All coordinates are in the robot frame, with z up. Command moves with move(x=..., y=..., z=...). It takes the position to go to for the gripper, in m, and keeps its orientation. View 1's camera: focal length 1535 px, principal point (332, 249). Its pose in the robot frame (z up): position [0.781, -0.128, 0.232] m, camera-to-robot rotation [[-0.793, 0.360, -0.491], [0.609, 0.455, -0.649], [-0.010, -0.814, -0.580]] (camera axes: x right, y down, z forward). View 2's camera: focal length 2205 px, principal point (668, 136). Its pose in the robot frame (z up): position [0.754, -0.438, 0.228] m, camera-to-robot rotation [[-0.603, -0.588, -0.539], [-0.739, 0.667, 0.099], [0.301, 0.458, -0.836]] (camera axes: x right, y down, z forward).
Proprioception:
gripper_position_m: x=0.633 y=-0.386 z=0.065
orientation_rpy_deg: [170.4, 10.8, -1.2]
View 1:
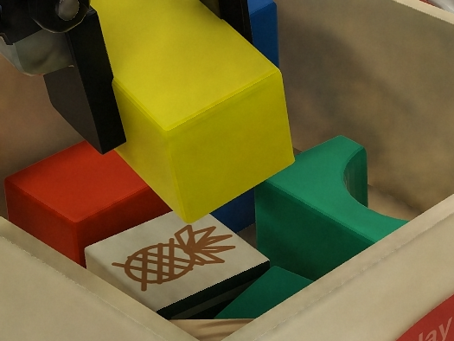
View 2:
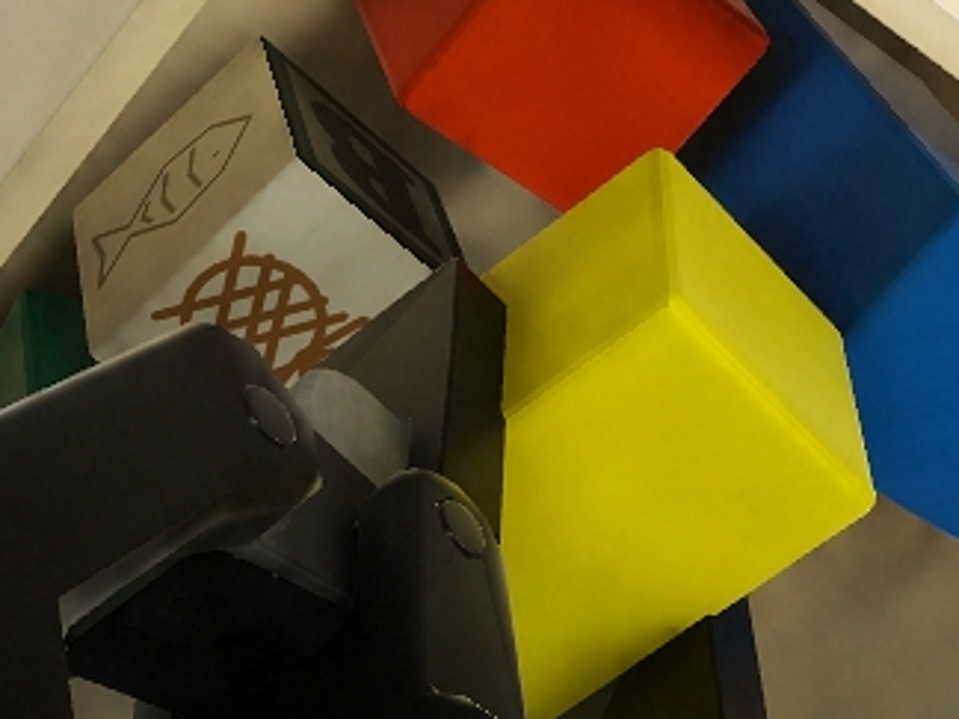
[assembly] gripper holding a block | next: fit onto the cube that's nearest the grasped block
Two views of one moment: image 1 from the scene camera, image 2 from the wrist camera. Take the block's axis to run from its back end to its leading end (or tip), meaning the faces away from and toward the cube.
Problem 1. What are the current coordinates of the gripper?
x=0.633 y=-0.386 z=0.065
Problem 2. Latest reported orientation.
[170.4, 10.8, -1.2]
